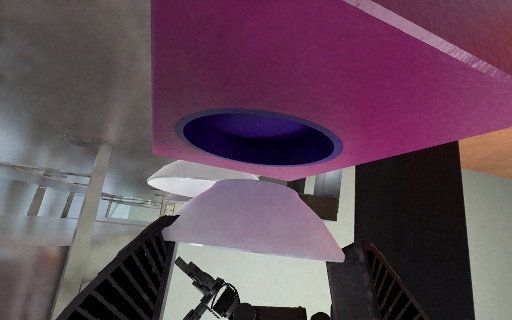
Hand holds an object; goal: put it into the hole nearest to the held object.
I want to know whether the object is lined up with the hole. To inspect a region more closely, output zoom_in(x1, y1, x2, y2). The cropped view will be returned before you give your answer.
zoom_in(80, 20, 380, 320)
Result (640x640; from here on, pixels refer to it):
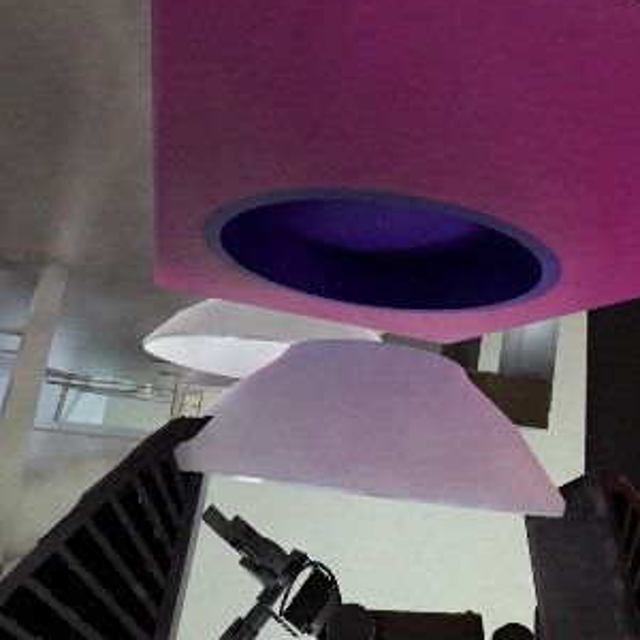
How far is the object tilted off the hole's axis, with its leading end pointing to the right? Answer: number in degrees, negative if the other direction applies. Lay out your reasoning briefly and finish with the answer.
Leading end at (374, 365)
20 mm back along its center line: (361, 470)
If it were straight, that would be at (361, 470)
The difference has a component of 0.1 px to the right
At about 5.34 px/mm, that's 0.1 / 5.34 = 0.0 mm
Its tail end leans asin(0.0 / 20) = 0° that way
Final answer: 0
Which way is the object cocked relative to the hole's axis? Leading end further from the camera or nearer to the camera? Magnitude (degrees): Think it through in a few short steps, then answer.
If it were straight, the object would be seen about 82° from end-on
It's seen about 77° from end-on
Its tail end leans 82 - 77 = 5° nearer to the camera, so its leading end points further from the camera
Final answer: Further, 5°
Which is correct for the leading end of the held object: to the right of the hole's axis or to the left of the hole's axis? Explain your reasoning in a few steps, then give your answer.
Leading end at (374, 365), hole at (379, 269)
Gap along the axis ≈ 19.2 mm
Pushed straight in, it lands at (385, 274)
Its miss has a component of 6.4 px to the right
Scale that way ≈ 4.88 px/mm
Offset = 6.4 / 4.88 = 1.3 mm
Final answer: Right
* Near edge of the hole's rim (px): (386, 202)
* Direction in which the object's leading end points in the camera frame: [0.11, -0.93, 0.35]
